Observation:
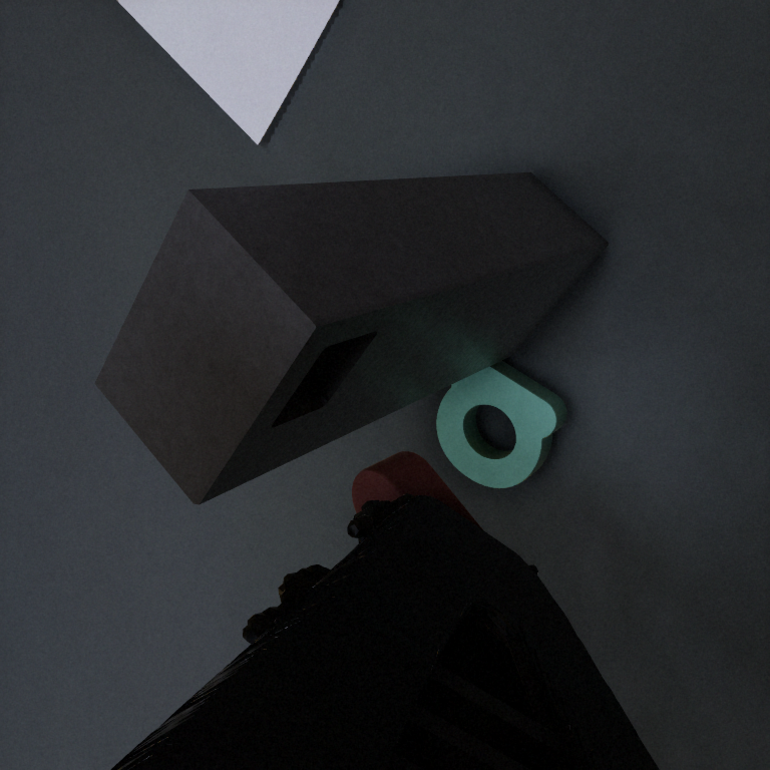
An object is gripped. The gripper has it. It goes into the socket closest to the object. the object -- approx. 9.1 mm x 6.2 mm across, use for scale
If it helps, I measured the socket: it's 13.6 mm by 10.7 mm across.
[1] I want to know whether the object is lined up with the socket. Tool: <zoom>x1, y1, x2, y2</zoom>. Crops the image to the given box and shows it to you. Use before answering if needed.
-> <zoom>190, 240, 470, 520</zoom>
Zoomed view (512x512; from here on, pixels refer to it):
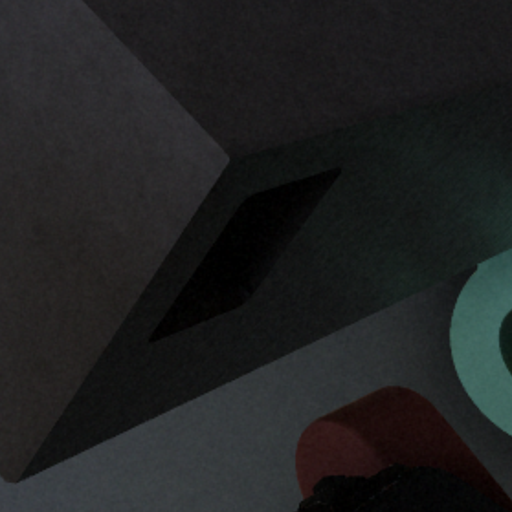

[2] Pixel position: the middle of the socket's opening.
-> x=245, y=254

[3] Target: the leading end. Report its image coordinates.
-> x=335, y=415

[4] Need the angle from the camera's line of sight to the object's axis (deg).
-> 73°

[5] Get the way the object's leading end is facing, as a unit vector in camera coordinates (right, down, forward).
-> [-0.60, -0.72, 0.35]

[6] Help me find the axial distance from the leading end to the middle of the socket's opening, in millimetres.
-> 11.5 mm

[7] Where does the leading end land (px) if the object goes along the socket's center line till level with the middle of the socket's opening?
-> x=215, y=282

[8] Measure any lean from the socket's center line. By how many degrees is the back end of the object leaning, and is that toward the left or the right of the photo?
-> 4°, toward the left.

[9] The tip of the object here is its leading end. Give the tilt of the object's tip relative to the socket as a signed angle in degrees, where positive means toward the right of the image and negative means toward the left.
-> +4°

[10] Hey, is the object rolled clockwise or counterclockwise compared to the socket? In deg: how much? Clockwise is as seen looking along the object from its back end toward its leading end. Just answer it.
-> counterclockwise, 14°

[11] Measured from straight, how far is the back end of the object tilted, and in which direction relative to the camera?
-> 6°, toward the camera
